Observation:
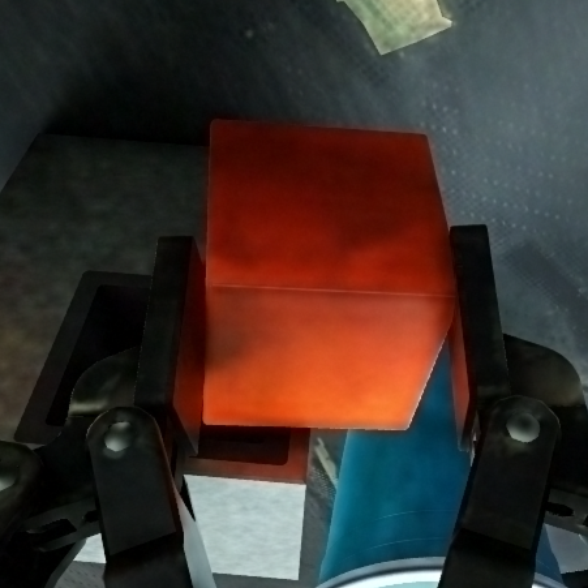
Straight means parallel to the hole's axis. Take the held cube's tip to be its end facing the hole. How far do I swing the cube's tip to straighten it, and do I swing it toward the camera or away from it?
8°, toward the camera
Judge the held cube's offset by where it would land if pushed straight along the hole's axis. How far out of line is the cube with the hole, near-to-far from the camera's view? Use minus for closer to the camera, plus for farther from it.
-6.7 mm
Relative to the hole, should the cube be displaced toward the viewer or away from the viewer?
Away from the viewer
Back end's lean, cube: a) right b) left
a
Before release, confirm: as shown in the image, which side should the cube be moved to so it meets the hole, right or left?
Left
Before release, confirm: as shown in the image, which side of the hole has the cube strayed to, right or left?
Right
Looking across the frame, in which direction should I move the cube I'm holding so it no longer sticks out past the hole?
To the left.
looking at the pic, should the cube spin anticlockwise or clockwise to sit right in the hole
clockwise
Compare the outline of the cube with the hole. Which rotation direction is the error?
Counterclockwise
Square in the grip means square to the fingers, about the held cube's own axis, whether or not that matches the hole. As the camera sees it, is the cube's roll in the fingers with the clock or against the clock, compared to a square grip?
against the clock
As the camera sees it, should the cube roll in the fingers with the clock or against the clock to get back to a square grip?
with the clock
